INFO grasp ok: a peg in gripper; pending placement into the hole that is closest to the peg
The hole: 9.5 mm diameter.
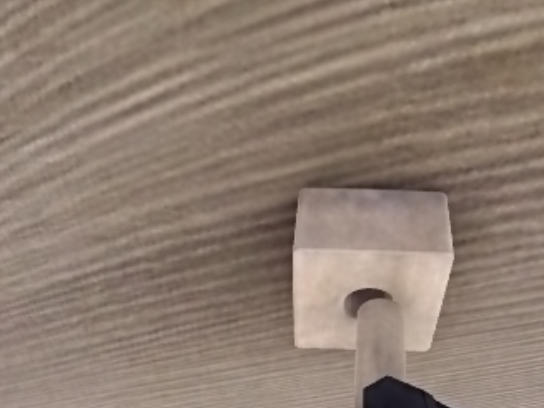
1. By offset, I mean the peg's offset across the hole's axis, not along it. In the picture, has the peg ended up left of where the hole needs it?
No
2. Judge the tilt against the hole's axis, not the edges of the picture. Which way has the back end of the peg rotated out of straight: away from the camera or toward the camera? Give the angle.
Toward the camera, 4.4°
